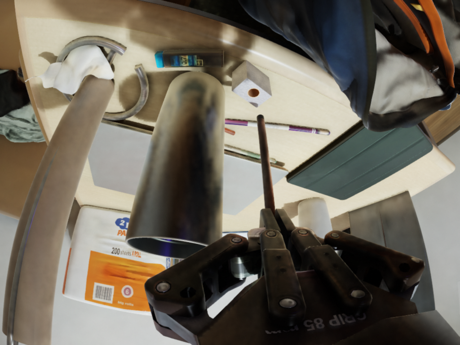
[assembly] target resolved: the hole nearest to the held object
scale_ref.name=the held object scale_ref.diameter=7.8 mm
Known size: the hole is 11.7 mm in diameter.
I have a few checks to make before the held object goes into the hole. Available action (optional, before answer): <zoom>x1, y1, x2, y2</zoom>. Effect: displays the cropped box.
<zoom>210, 60, 310, 160</zoom>
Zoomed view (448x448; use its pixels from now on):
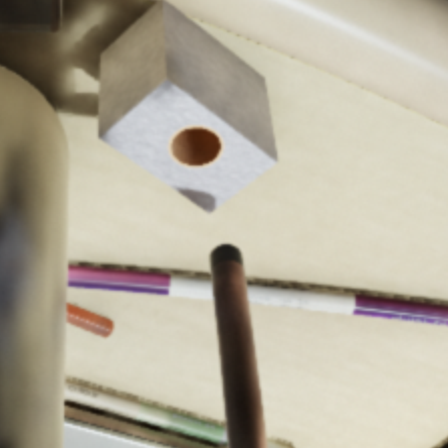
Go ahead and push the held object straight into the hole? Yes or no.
No. Swing the held object's rear end 4° farther from the camera, pivoting on its leading end. Move the held object 5 mm left and 18 mm closer to the camera. Then guide it straight in.
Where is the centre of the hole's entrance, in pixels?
[196, 146]
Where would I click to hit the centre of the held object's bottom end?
[225, 254]
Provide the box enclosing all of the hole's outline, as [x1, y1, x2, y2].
[171, 127, 221, 165]
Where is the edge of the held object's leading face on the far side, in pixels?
[226, 266]
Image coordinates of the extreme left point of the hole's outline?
[171, 148]
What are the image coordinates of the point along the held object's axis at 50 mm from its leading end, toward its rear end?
[244, 416]
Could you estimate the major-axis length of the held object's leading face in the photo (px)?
33 px
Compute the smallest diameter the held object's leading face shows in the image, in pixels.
25 px
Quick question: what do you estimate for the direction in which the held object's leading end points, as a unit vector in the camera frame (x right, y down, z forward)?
[0.01, -0.81, 0.59]
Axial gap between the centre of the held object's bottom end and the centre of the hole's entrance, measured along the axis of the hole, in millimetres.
18 mm
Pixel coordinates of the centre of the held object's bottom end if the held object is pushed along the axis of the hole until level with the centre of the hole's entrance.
[221, 202]
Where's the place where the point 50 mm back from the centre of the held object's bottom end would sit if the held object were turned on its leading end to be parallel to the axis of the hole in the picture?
[238, 428]
